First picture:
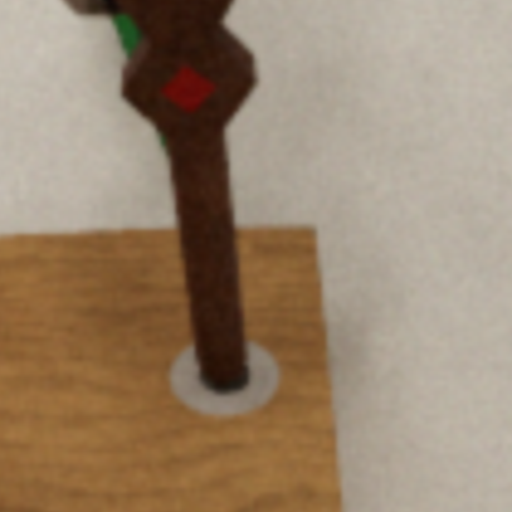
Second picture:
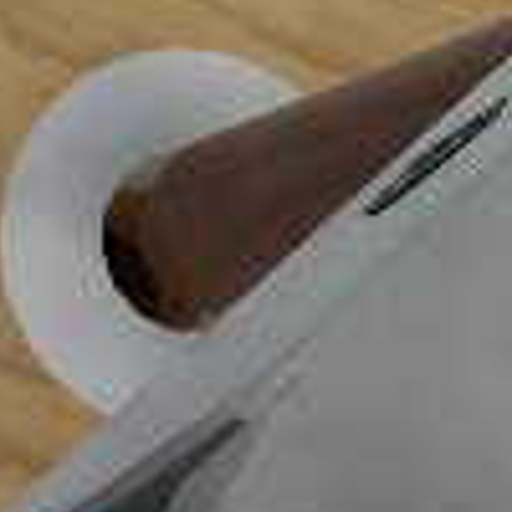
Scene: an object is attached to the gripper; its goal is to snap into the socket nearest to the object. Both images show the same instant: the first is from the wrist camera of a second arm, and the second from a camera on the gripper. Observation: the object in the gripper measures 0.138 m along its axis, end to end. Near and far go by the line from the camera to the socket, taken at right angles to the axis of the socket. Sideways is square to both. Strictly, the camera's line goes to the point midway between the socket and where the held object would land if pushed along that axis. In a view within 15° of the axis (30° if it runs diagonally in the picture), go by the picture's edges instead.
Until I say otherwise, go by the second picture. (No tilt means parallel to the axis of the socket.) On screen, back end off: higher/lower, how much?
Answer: Lower, 5°

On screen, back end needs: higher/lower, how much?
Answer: Higher, 5°

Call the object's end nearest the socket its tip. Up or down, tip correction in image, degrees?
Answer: Down 5°
